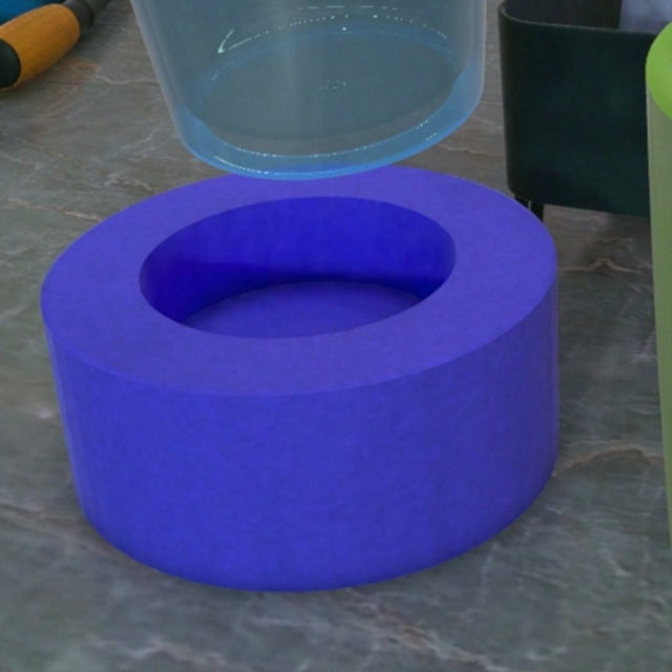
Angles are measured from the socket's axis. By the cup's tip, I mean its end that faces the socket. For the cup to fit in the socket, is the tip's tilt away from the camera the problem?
Yes

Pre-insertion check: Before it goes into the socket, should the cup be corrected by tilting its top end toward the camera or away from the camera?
Its top end should be tilted 7.1° away from the camera.

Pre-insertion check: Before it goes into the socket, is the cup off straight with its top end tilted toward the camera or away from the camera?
Its top end is tilted 7.1° toward the camera.

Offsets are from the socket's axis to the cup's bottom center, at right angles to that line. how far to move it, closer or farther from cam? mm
farther, 5.8 mm

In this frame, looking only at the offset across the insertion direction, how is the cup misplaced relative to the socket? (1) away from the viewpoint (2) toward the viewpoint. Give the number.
2

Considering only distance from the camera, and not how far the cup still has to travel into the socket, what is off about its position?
It is too close to the camera

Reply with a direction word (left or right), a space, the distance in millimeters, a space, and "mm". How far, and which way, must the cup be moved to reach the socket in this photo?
left 9.8 mm

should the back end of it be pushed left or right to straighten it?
right

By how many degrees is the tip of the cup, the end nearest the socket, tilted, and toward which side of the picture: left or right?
3.9° to the right
